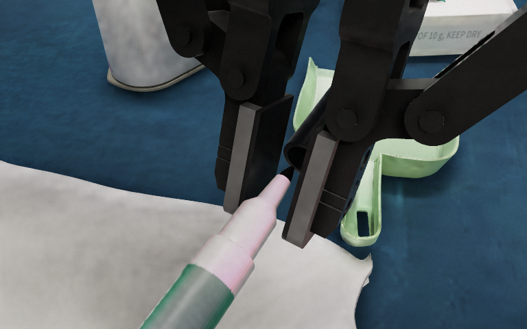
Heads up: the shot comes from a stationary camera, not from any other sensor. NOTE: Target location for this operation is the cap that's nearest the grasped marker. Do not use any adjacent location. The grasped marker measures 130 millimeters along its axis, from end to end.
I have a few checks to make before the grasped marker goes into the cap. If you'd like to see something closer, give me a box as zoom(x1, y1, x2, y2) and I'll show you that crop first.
zoom(190, 40, 380, 230)
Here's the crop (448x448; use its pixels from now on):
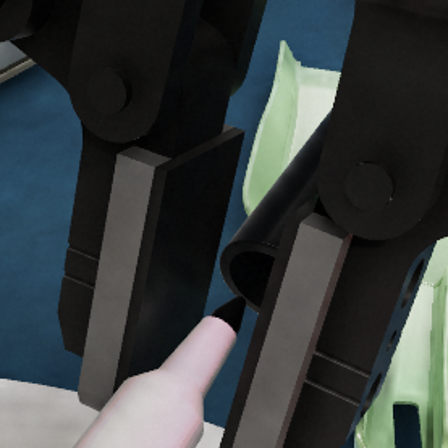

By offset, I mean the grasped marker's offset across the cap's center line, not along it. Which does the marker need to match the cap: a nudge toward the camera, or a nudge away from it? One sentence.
It needs a nudge away from the camera.

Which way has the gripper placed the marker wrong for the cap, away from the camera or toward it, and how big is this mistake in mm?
Toward the camera, 5.9 mm.

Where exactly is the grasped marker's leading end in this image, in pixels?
[241, 300]

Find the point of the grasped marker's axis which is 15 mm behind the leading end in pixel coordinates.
[183, 381]

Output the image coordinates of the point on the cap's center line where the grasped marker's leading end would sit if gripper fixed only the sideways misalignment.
[239, 327]

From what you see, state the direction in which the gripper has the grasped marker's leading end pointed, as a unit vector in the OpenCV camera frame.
[0.51, -0.67, 0.54]

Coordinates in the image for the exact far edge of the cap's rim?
[254, 304]

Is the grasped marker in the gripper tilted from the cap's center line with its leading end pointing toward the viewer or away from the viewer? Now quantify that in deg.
1.0° away

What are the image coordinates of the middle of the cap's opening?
[268, 284]

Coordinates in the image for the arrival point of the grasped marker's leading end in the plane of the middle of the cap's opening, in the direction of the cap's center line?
[271, 255]
